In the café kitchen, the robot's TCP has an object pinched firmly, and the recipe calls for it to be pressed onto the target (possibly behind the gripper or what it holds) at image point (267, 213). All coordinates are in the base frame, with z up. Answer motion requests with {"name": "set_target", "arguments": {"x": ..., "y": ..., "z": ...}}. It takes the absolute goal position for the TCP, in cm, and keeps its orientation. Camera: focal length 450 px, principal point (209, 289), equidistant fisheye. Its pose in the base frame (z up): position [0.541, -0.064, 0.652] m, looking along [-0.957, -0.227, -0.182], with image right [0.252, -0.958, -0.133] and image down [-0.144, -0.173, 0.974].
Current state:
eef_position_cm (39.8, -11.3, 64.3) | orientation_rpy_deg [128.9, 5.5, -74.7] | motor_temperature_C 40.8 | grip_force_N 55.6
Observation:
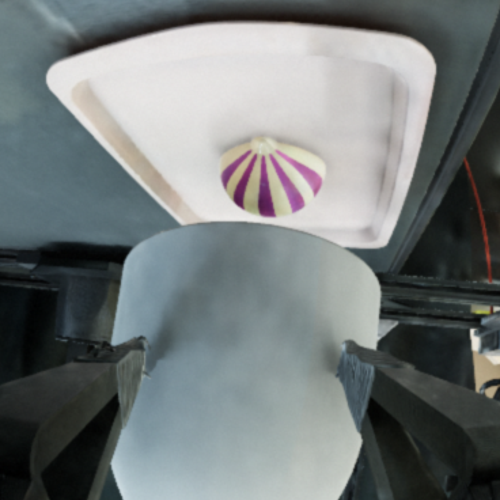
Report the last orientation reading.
[128.9, 5.5, -74.7]

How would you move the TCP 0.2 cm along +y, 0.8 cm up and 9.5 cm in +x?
{"name": "set_target", "arguments": {"x": 49.3, "y": -11.1, "z": 65.1}}
